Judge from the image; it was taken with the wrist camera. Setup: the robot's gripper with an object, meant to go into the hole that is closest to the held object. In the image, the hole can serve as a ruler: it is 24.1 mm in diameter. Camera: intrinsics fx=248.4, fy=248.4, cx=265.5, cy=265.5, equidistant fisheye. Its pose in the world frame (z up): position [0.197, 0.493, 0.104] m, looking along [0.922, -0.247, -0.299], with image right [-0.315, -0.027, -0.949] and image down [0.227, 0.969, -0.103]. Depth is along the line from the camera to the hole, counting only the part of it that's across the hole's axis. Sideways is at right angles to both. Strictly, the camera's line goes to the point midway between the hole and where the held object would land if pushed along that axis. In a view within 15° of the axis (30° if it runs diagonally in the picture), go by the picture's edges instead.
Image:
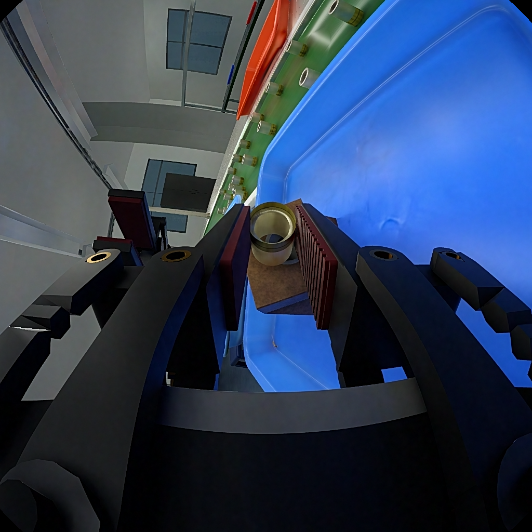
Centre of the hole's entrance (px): [288, 241]
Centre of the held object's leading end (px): [272, 247]
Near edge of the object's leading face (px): [280, 264]
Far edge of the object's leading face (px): [264, 231]
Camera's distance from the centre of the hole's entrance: 15.2 cm
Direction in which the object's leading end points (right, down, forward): [0.02, 0.34, 0.94]
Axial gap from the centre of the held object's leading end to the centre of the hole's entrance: 7 mm
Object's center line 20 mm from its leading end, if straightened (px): [263, 232]
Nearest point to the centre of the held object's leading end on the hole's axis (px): [286, 237]
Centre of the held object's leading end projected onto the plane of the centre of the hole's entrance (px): [274, 251]
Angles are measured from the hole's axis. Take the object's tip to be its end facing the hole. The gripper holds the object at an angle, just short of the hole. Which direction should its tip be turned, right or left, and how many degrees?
Right, 12 degrees
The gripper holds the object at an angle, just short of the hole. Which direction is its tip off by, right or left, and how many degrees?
Left, 12 degrees
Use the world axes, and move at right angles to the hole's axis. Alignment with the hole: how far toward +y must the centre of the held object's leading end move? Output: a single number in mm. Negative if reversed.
-6
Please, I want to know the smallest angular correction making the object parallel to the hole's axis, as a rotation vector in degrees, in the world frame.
[-2, 13, -1]
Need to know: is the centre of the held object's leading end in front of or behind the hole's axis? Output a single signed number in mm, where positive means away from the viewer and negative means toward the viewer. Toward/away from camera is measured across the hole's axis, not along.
-2
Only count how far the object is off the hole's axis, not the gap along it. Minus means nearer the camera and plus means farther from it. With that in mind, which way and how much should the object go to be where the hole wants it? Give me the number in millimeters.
+2 mm
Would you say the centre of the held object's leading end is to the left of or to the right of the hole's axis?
Left
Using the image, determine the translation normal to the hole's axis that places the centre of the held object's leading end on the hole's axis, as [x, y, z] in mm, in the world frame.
[-4.2, -5.8, -7.2]
